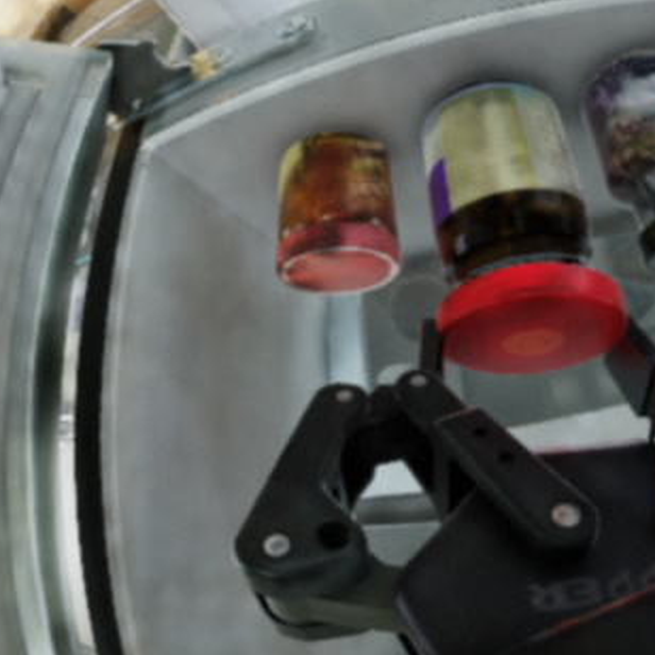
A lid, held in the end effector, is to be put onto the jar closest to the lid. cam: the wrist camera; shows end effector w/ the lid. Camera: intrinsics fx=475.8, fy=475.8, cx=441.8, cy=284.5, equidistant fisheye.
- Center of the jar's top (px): x=522, y=282
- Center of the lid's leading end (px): x=530, y=313
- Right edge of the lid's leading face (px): x=622, y=301
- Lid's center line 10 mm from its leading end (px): x=533, y=340
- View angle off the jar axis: 70°
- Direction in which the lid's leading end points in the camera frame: [-0.01, -0.86, 0.51]
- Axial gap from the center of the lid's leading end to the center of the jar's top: 23.0 mm
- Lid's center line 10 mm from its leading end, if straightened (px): x=535, y=341
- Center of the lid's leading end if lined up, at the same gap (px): x=532, y=335
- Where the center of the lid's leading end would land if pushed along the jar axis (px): x=518, y=252
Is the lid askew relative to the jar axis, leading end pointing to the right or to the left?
Right
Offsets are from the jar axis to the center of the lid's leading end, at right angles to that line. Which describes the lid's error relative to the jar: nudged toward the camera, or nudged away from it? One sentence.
It's nudged toward the camera.
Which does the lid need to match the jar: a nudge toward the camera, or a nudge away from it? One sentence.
It needs a nudge away from the camera.
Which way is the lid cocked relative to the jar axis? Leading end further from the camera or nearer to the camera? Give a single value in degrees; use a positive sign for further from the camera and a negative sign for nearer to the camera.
11
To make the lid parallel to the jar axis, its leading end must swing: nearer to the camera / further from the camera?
Nearer
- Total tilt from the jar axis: 11°
